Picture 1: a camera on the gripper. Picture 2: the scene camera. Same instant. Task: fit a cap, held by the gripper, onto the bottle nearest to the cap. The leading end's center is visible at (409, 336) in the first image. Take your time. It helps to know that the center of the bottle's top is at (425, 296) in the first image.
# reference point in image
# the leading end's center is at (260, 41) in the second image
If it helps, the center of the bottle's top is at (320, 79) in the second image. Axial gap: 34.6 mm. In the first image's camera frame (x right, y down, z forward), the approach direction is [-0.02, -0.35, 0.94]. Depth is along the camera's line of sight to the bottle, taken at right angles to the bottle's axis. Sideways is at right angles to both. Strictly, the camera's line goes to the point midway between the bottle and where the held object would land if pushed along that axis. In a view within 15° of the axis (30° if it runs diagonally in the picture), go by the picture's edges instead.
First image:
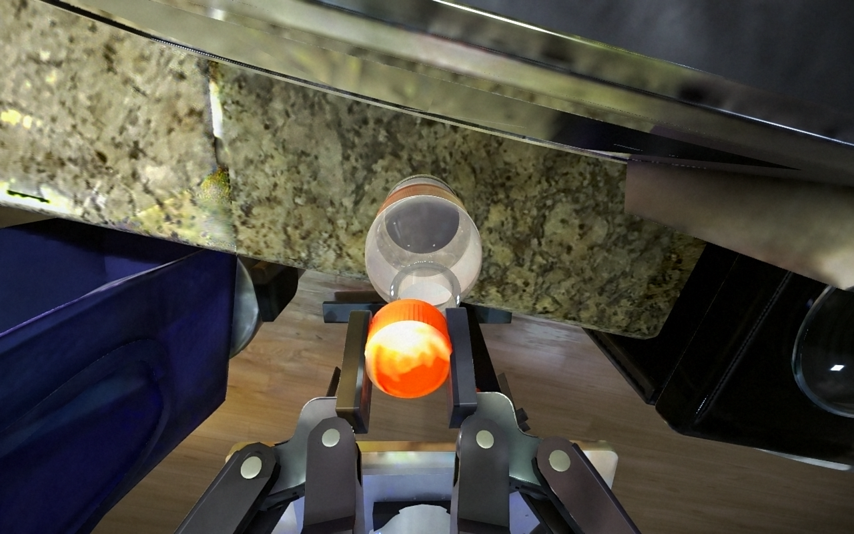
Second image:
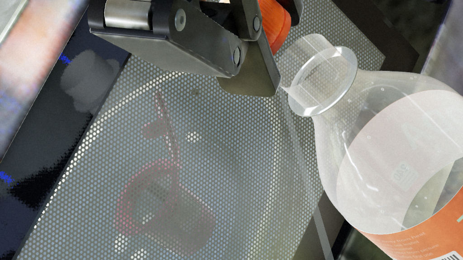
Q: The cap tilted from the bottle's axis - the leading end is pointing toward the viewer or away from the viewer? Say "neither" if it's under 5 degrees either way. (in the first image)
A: neither
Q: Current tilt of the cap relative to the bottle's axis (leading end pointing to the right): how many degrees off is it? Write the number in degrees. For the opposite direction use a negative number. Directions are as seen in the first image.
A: -1
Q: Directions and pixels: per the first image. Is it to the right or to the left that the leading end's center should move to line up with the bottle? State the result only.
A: Right
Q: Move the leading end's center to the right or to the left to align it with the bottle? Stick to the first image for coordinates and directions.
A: Right
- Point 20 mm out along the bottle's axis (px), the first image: (426, 317)
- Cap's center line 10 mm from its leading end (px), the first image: (408, 351)
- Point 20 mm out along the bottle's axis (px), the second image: (289, 49)
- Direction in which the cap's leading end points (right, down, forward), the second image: [0.66, 0.55, 0.51]
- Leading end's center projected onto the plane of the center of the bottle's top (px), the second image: (316, 93)
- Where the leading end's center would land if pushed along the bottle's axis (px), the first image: (410, 295)
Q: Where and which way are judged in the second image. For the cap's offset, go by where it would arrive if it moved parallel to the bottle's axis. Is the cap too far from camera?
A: No
